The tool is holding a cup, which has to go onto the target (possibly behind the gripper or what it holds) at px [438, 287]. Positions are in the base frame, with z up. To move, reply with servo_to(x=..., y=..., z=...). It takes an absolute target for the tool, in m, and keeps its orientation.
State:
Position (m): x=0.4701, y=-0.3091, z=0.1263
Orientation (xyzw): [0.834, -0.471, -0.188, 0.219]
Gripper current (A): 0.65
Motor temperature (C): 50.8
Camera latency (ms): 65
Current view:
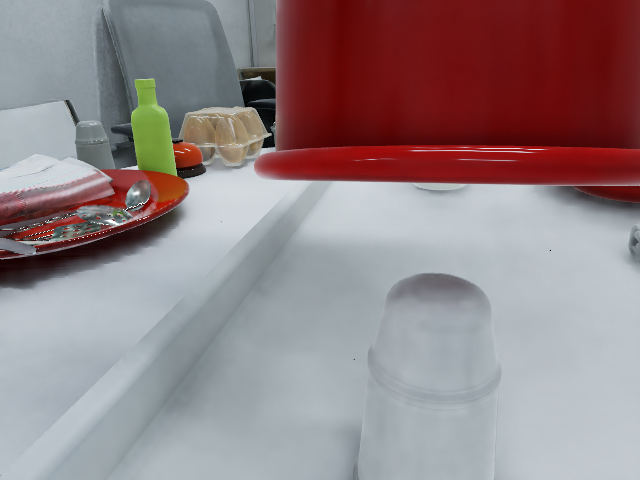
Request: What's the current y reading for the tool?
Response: -0.3091

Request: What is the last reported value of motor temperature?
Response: 50.8 C

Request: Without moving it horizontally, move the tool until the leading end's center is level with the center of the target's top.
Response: servo_to(x=0.4701, y=-0.3091, z=0.0956)

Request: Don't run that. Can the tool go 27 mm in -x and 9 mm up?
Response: servo_to(x=0.4431, y=-0.3091, z=0.1353)
